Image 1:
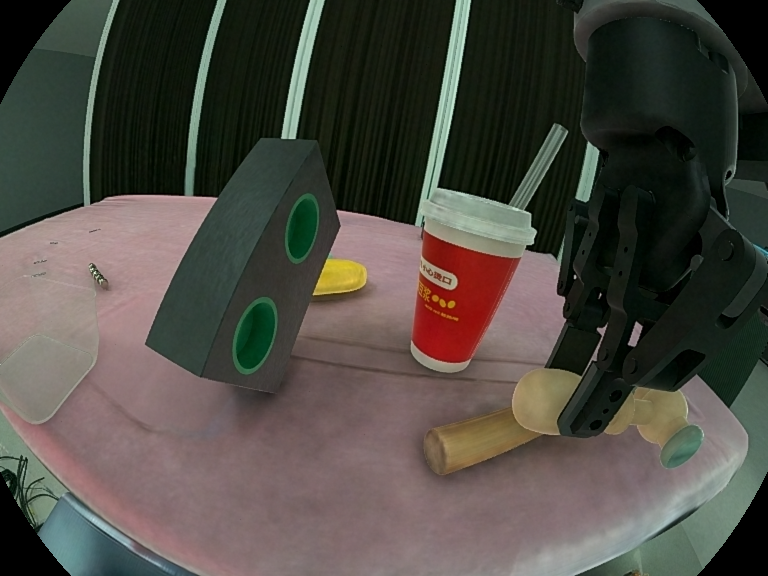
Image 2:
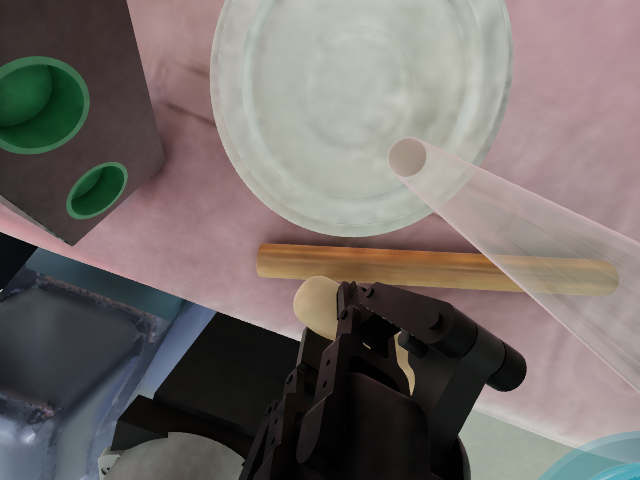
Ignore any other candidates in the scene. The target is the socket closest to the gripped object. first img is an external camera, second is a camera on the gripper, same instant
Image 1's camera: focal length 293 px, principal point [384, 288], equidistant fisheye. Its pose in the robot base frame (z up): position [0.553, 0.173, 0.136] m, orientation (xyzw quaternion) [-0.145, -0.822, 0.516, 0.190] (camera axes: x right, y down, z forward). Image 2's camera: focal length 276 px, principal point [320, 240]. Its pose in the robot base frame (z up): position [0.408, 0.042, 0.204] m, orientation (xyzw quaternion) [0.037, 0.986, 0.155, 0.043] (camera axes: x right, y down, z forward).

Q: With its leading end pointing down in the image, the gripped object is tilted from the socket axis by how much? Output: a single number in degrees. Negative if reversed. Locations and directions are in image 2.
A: 0
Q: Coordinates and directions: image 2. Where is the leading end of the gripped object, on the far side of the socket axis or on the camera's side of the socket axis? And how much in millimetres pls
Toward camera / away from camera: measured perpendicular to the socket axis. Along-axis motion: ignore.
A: Camera's side, 3.2 mm
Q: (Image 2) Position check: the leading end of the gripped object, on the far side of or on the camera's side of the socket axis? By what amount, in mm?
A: Camera's side, 3.2 mm
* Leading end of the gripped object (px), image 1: [516, 395]
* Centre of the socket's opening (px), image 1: [257, 336]
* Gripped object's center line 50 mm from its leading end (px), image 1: [595, 407]
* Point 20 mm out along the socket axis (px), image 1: [292, 349]
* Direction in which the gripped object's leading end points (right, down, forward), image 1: [-0.96, -0.23, 0.15]
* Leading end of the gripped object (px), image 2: [299, 289]
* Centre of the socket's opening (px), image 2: [99, 191]
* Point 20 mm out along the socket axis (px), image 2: [131, 210]
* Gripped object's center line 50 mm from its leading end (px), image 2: [363, 330]
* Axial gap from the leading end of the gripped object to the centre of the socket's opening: 128.6 mm
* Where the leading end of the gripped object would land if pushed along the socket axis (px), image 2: [113, 170]
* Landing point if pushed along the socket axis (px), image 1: [271, 330]
